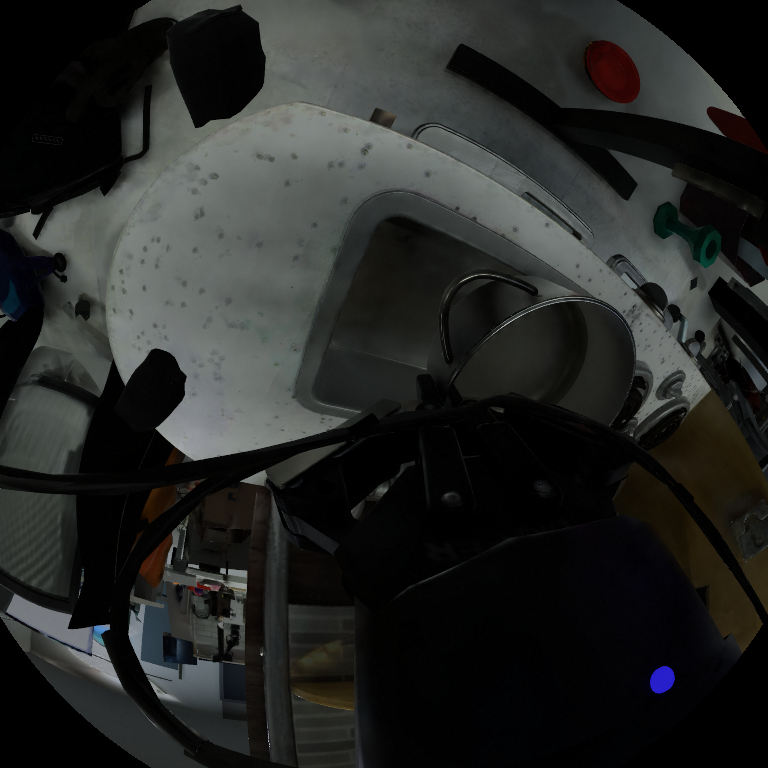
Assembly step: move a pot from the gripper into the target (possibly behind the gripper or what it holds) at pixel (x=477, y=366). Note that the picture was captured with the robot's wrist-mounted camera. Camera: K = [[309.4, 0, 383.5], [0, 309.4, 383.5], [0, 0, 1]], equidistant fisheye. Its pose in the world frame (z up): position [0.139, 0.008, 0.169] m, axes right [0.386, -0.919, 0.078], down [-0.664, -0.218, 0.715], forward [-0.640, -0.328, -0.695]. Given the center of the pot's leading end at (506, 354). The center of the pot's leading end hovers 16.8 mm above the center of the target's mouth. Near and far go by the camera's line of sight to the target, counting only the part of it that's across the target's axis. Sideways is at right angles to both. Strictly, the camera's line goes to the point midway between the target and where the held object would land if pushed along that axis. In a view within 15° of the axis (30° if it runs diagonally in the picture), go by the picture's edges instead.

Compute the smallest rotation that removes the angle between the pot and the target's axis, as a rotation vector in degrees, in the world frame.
[4, -10, 0]
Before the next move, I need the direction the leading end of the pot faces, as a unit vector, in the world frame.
[-0.18, -0.08, -0.98]
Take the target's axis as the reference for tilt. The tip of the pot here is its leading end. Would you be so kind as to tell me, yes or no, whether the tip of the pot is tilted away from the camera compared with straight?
Yes
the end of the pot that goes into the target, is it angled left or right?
left
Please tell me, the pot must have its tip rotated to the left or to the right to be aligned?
To the right.
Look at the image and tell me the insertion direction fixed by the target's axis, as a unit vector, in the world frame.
[0.00, 0.00, -1.00]
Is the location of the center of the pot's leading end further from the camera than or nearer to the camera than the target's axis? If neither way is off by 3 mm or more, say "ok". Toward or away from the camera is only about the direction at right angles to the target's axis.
Nearer
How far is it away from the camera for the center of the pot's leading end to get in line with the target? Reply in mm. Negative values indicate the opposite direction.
+16.1
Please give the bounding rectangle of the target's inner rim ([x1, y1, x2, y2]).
[307, 208, 617, 441]
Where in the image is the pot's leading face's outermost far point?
(527, 401)
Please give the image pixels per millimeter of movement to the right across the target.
1.3
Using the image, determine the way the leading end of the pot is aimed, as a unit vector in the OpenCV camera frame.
[-0.07, -0.57, 0.82]
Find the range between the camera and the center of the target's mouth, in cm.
24.4 cm
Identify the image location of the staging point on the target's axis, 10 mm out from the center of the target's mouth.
(481, 375)
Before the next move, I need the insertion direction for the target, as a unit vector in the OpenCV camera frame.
[-0.08, -0.71, 0.69]
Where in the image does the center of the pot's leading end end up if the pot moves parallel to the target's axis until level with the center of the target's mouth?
(498, 339)
